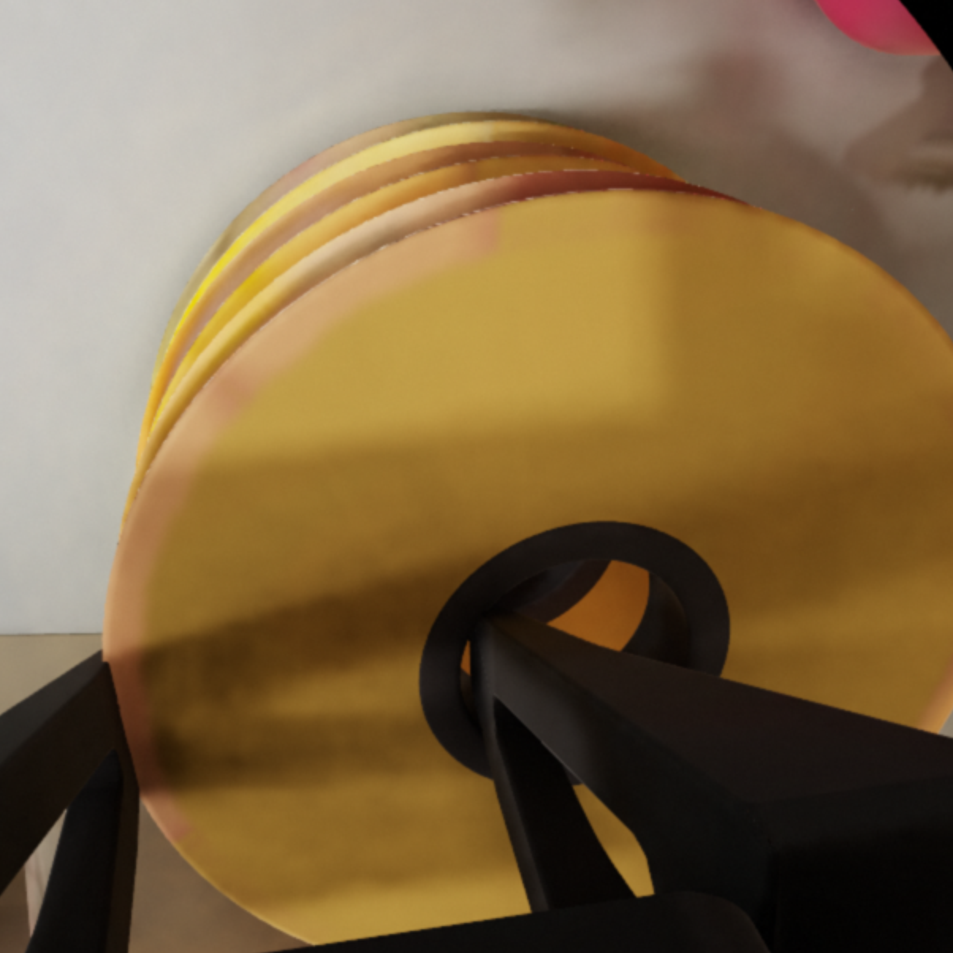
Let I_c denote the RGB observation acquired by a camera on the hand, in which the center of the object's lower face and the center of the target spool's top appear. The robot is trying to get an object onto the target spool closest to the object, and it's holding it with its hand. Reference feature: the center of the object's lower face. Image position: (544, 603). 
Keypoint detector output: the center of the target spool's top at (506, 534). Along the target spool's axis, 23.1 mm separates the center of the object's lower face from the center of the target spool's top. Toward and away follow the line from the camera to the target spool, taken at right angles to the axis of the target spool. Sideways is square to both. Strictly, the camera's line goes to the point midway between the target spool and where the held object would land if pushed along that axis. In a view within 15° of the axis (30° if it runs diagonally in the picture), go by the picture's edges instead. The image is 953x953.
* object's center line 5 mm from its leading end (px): (554, 621)
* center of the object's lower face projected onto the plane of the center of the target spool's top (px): (496, 529)
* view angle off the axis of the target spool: 34°
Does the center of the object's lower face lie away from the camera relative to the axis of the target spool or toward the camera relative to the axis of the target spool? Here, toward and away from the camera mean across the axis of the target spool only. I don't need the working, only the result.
toward
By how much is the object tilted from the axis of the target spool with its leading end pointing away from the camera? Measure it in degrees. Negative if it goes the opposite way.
2
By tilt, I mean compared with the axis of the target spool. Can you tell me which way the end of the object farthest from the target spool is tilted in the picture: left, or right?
Left
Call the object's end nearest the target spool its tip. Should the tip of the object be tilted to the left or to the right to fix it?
The tip should be tilted to the left.
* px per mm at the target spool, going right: 6.0
